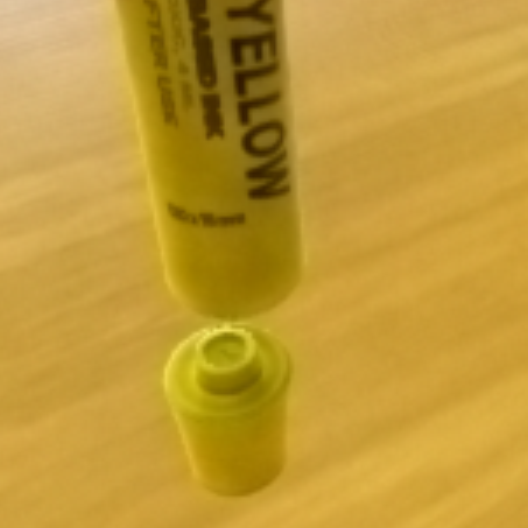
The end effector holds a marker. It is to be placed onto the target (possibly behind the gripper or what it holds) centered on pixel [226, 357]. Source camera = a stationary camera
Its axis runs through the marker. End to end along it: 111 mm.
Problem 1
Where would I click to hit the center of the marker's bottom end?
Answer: (237, 271)
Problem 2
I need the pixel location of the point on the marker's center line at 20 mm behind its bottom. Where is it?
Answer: (224, 169)
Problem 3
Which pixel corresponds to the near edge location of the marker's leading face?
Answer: (244, 323)
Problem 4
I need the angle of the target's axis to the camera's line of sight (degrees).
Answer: 37
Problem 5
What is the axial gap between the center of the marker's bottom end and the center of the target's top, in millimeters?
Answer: 21.1
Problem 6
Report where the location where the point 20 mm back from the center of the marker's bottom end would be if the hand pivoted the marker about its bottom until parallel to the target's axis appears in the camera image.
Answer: (225, 168)
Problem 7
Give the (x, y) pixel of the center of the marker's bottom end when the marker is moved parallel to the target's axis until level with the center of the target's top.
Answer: (248, 362)
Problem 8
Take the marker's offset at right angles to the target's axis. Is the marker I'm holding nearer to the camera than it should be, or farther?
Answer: It's nearer than it should be.
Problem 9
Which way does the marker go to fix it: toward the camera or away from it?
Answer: Away from the camera, 1.6 mm.
